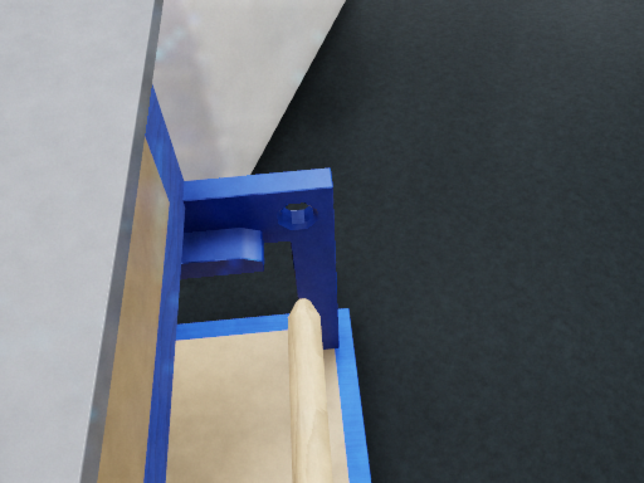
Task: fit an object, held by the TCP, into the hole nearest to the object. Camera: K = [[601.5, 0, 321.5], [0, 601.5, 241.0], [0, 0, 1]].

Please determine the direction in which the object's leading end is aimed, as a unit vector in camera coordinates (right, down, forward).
[-0.06, -0.71, 0.70]
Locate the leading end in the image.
(303, 302)
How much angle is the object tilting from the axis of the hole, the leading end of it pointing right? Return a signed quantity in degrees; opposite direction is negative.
1
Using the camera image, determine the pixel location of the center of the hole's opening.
(297, 216)
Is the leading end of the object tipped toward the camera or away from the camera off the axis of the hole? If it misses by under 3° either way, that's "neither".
Away
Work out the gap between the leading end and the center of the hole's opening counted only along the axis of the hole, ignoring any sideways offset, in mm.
33
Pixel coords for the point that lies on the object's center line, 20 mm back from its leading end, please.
(306, 370)
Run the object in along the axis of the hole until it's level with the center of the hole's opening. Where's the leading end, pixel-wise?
(295, 202)
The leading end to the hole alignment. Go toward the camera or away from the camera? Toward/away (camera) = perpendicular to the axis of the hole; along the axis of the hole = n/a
Away
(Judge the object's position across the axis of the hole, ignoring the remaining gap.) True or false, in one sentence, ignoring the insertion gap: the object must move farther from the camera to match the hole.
True, it must move farther from the camera.
